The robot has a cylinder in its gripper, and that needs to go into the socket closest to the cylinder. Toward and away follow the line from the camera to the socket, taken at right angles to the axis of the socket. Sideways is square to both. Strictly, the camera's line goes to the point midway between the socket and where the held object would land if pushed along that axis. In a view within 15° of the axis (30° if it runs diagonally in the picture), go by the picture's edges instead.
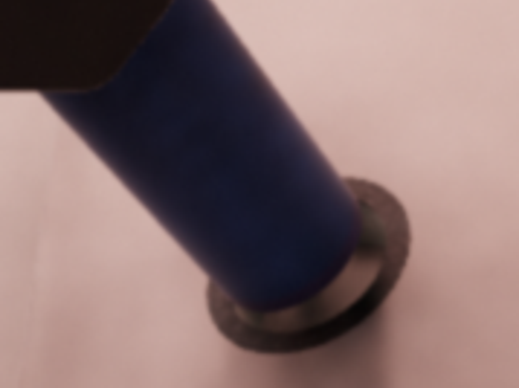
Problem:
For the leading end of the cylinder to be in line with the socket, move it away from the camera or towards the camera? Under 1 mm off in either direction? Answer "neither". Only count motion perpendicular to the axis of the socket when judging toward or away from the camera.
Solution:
neither
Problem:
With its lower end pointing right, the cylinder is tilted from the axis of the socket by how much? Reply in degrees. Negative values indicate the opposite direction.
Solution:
4.4
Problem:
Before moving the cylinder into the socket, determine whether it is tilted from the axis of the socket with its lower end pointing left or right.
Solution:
Right
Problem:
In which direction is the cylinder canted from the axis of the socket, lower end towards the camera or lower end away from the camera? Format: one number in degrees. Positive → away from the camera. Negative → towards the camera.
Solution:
0.8
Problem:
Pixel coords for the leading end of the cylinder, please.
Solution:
(290, 245)
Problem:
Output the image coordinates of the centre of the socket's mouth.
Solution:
(306, 260)
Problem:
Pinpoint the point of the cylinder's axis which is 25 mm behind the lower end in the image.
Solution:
(154, 79)
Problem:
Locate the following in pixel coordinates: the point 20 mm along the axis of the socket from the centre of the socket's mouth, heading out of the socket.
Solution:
(217, 124)
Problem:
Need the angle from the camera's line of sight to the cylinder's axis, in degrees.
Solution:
46.8 deg
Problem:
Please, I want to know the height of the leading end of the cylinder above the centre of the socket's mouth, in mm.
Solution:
3.0 mm
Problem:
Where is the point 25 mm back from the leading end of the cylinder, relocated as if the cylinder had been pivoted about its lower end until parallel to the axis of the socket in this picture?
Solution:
(171, 64)
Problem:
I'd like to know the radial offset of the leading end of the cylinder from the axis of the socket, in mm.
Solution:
0.5 mm
